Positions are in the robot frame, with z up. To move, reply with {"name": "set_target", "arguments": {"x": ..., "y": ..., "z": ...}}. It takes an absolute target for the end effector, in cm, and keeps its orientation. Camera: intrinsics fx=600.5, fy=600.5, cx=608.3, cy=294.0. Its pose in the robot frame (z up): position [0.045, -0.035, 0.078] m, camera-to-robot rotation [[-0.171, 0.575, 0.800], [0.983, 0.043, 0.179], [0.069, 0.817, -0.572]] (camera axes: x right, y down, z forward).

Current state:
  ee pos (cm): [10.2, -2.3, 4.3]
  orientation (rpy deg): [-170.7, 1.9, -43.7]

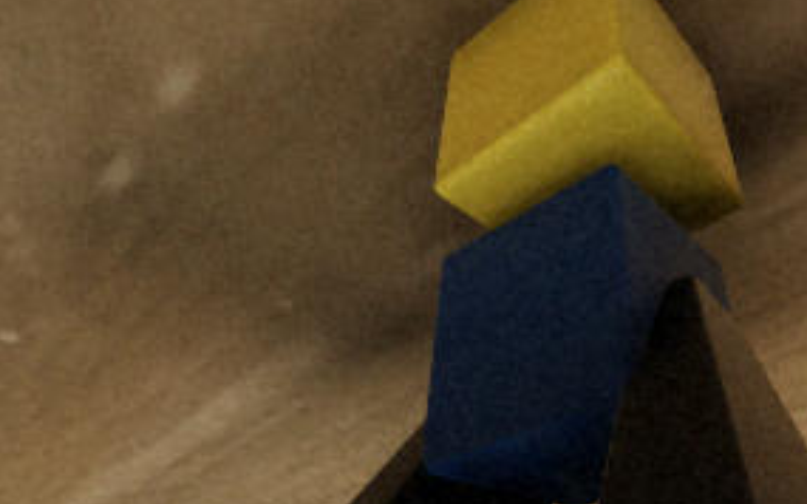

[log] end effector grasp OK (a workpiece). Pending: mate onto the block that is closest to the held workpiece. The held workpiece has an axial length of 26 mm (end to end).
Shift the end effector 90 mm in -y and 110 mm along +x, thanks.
{"name": "set_target", "arguments": {"x": 21.2, "y": -11.3, "z": 4.3}}
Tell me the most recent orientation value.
[-170.7, 1.9, -43.7]
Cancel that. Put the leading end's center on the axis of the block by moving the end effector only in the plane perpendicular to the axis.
{"name": "set_target", "arguments": {"x": 9.6, "y": -2.2, "z": 4.3}}
